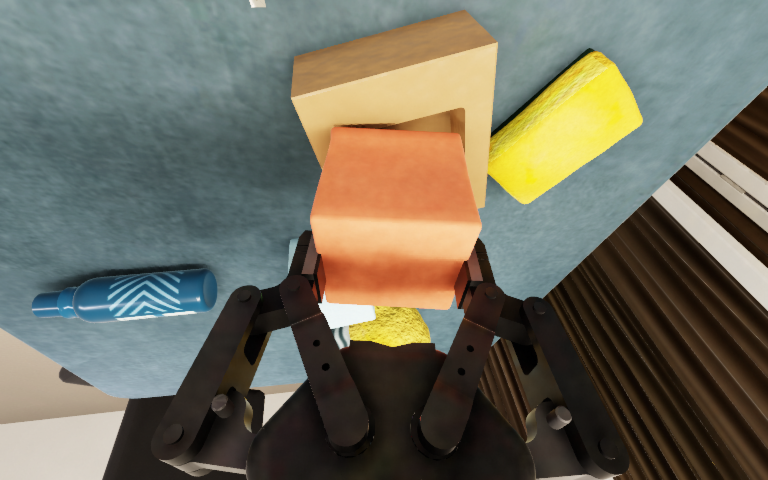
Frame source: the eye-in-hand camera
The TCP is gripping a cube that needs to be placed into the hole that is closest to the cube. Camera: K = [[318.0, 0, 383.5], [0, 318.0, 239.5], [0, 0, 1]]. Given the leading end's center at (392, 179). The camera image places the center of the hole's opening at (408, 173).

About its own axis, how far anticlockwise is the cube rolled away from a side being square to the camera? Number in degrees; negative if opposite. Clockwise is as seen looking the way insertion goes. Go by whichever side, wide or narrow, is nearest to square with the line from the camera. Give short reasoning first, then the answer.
Across its leading end, its midline runs from (336, 176) to (447, 182)
Square to the camera, that would run from (336, 178) to (448, 179)
So it's rolled about 3° clockwise
Answer: -3
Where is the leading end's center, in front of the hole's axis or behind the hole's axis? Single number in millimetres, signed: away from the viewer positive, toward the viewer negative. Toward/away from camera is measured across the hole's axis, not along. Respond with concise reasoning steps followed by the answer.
Leading end at (392, 179), hole at (408, 173)
Gap along the axis ≈ 7.5 mm
Pushed straight in, it lands at (390, 171)
Its miss has a component of 7.1 px toward the viewer
Scale that way ≈ 1.22 px/mm
Offset = 7.1 / 1.22 = 5.8 mm
Answer: -5.8
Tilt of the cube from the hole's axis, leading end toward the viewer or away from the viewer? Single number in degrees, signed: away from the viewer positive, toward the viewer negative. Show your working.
Leading end at (392, 179)
50 mm back along its center line: (391, 240)
If it were straight, that would be at (407, 240)
The difference has a component of 3.0 px toward the viewer
At about 1.2 px/mm, that's 3.0 / 1.2 = 2.5 mm
Its tail end leans asin(2.5 / 50) = 3° that way, so its leading end points away from the viewer
Answer: 3
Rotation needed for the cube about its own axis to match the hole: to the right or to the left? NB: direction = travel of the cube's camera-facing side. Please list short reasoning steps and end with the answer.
Across its leading end, its midline runs from (336, 176) to (447, 182)
Matched to the hole, that would run from (338, 186) to (448, 171)
So it's rolled about 13° to the right
Answer: Left
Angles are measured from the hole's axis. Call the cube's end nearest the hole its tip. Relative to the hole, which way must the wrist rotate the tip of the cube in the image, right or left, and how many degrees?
Left, 9 degrees
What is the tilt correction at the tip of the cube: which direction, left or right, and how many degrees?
Left, 9°
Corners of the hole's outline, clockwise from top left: (336, 139), (465, 106), (464, 200), (366, 223)
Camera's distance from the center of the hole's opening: 21.1 cm
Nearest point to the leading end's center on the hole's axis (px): (411, 181)
